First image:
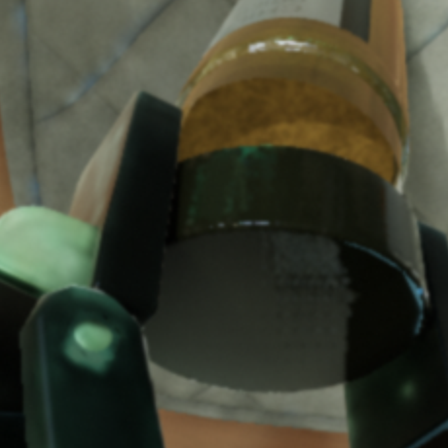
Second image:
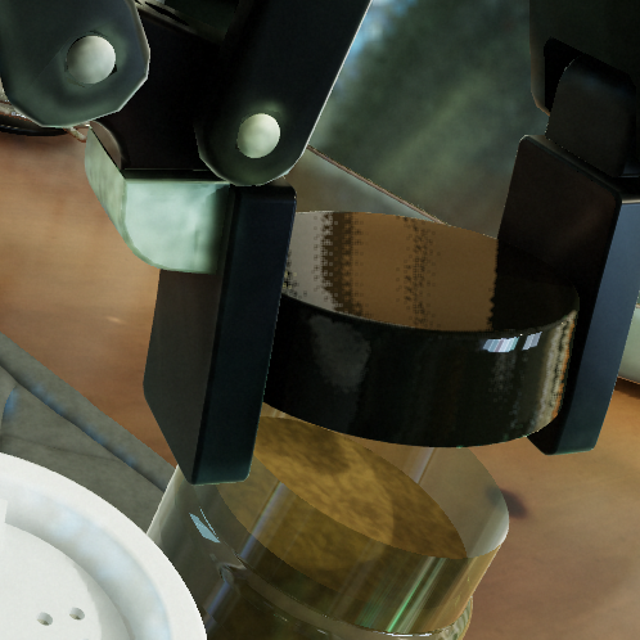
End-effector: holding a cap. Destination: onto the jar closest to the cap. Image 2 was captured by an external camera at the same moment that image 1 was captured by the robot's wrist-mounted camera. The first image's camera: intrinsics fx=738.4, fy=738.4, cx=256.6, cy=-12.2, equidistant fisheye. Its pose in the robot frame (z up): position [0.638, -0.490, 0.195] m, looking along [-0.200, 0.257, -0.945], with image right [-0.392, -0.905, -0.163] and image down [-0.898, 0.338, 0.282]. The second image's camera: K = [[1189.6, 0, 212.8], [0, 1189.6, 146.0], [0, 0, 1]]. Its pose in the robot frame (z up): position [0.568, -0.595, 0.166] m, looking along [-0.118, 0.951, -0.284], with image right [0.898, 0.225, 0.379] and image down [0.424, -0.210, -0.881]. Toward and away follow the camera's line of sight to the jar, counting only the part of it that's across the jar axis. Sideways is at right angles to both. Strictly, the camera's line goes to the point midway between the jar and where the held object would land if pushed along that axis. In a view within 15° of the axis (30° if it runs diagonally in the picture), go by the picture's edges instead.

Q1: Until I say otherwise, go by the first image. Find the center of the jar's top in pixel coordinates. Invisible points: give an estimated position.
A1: [284, 164]
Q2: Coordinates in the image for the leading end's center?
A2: [269, 248]
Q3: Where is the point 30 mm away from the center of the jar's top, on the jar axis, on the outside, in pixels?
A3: [254, 272]
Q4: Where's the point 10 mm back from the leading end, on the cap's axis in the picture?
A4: [267, 304]
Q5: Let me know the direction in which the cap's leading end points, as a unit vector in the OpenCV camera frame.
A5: [0.04, -0.53, 0.85]
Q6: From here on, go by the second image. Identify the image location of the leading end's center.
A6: [386, 363]
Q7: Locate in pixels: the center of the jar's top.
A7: [339, 503]
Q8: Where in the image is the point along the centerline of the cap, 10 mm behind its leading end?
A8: [396, 290]
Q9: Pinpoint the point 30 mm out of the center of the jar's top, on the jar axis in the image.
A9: [437, 313]
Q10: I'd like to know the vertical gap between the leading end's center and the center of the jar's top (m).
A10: 0.0206 m
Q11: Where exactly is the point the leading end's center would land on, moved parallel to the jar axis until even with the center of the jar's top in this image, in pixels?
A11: [320, 492]
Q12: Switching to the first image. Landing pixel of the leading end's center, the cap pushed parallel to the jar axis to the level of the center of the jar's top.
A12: [287, 178]
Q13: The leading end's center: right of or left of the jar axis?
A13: right
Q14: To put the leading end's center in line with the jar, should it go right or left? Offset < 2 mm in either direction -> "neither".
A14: neither
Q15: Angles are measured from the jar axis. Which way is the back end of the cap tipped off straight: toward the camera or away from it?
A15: The back end is tipped away from the camera.
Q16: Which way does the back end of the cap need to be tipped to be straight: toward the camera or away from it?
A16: The back end needs to be tipped toward the camera.
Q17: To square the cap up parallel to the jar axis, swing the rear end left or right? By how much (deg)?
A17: left, 10°
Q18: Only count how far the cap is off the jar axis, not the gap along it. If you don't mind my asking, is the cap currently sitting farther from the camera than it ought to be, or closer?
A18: farther
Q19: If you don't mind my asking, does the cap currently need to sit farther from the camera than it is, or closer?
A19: closer
